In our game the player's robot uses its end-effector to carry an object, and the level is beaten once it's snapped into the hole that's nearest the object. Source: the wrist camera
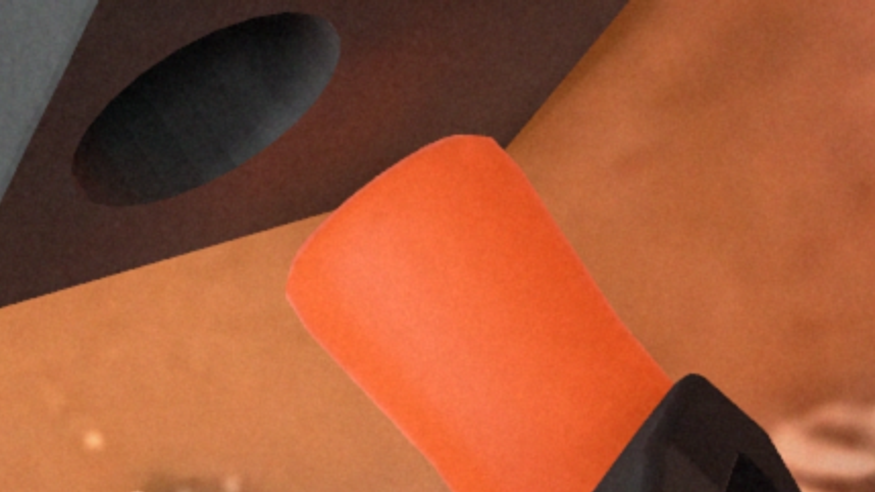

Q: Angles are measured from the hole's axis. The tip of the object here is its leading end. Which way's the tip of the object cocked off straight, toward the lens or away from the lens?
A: Toward
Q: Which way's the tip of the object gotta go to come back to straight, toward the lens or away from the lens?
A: Away
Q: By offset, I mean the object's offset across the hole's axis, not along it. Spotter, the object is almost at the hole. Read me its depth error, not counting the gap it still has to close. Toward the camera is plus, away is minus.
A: -19 mm
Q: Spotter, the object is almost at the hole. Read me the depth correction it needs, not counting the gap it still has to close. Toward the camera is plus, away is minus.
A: +19 mm
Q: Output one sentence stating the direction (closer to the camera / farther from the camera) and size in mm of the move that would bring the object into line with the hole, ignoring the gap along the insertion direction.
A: Move it 19 mm closer to the camera.
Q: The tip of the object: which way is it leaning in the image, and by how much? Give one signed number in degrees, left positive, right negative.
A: 4°
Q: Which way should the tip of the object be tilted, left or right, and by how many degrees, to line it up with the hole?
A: Right, 4 degrees
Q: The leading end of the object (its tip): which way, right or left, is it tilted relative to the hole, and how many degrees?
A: Left, 4°
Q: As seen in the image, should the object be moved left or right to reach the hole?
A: Left
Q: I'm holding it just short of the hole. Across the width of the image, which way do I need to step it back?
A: To the left.
